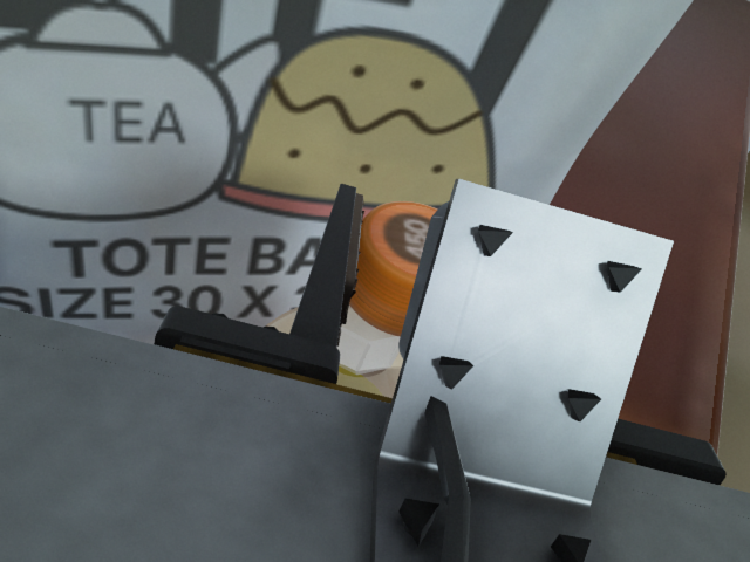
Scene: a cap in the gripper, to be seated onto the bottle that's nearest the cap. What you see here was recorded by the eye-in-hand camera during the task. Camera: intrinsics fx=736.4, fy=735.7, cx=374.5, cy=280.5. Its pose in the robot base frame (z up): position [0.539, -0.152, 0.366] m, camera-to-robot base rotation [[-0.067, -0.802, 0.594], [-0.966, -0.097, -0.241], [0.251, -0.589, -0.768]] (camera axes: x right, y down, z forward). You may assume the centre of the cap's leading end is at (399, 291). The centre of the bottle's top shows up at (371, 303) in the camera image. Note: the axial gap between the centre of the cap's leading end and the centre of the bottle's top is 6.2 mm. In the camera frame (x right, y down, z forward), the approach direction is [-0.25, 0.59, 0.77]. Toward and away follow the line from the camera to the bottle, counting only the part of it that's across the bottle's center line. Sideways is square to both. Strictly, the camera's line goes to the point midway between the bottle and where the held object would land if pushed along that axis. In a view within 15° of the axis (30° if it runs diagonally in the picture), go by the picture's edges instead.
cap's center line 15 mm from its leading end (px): (417, 250)
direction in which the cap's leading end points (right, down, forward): [-0.27, 0.67, 0.69]
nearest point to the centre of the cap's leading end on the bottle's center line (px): (377, 289)
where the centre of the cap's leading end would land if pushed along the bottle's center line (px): (393, 304)

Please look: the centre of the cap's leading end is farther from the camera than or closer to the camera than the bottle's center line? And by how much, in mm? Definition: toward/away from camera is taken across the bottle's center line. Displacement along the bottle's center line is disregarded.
farther, 3 mm

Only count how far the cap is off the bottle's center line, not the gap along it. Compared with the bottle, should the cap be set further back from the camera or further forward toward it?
Further forward

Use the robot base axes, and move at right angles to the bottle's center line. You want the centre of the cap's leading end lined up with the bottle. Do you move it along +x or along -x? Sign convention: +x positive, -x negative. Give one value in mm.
0

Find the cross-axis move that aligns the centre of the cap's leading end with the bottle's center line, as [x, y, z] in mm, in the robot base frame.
[-0.3, 6.1, 0.0]

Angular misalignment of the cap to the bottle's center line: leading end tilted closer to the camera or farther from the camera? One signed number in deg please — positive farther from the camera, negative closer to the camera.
-6

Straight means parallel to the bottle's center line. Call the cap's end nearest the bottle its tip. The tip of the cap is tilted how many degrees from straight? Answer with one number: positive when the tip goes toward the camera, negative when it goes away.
+6°

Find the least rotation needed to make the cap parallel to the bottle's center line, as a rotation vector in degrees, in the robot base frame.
[-1, -6, 0]

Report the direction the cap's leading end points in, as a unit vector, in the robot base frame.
[-0.11, 0.02, -0.99]
